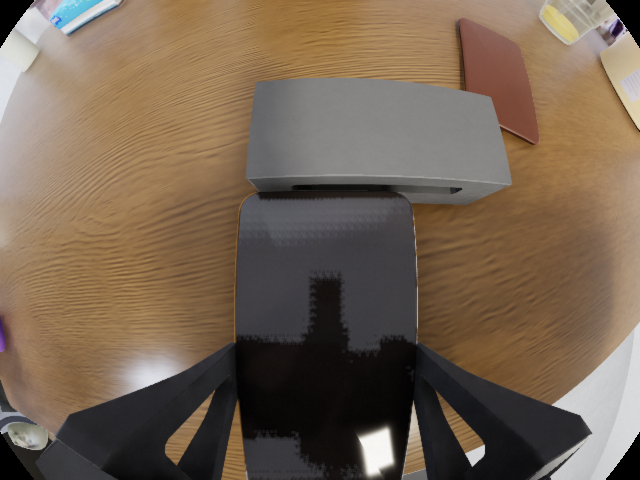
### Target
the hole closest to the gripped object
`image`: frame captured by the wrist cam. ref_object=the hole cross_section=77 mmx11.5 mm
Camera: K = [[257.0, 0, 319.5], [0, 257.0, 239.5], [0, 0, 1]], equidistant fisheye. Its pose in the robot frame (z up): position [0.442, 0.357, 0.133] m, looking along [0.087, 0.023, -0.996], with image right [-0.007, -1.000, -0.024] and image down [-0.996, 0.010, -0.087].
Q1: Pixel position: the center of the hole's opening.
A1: (381, 188)
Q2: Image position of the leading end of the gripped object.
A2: (325, 192)
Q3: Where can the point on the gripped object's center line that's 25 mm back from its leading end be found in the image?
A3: (326, 250)
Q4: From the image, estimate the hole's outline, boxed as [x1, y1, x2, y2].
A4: [290, 185, 464, 194]
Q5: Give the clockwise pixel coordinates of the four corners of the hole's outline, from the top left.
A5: (290, 185), (464, 188), (453, 194), (293, 192)
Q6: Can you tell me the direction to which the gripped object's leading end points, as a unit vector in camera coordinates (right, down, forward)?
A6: [0.00, -0.98, 0.18]
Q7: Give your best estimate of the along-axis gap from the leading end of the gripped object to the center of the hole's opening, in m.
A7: 0.0019
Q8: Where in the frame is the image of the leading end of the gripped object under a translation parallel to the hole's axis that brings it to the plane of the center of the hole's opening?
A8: (325, 188)
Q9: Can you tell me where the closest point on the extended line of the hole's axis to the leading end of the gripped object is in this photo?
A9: (381, 192)
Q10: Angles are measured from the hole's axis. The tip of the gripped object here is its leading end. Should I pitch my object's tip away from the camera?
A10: No.
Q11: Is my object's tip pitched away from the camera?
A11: Yes.
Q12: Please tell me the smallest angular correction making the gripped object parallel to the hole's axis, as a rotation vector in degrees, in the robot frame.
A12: [0, -6, 0]
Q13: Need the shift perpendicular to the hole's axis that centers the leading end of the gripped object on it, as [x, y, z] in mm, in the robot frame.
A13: [0.0, -23.9, 0.1]
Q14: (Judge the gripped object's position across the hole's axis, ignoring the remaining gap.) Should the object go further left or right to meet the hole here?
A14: right
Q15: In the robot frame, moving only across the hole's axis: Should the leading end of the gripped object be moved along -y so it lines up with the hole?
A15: yes
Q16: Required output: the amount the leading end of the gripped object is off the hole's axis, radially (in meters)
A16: 0.0239
